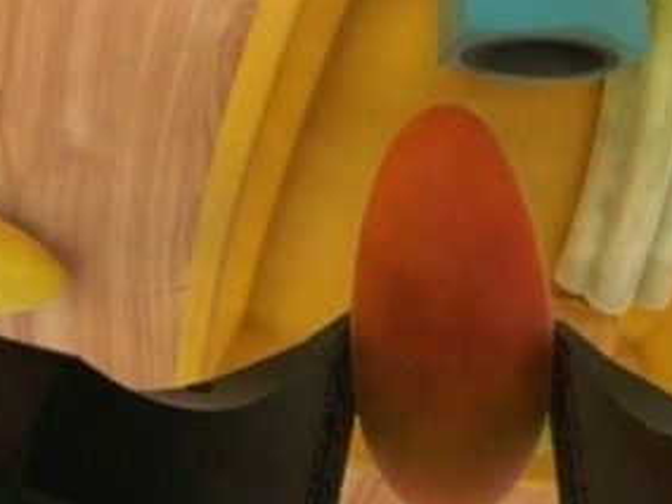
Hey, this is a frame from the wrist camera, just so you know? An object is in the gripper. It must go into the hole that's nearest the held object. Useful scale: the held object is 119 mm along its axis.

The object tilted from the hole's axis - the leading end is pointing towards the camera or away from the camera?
Towards
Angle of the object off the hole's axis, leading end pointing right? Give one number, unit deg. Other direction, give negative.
0
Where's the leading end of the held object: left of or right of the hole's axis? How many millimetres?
Left, 25.3 mm
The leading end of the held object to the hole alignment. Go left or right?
Right
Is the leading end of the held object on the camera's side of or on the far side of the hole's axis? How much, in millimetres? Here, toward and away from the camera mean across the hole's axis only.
Unclear from this view: probably between 6.0 mm to the camera's side and 4.0 mm to the far side. A closer look or another angle would help.
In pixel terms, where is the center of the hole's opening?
(541, 59)
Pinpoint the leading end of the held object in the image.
(445, 103)
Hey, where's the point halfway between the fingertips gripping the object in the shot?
(455, 311)
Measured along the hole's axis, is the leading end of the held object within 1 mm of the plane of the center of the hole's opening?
No
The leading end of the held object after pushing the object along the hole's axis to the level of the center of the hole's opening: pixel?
(446, 55)
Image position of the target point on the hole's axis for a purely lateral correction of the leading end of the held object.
(542, 107)
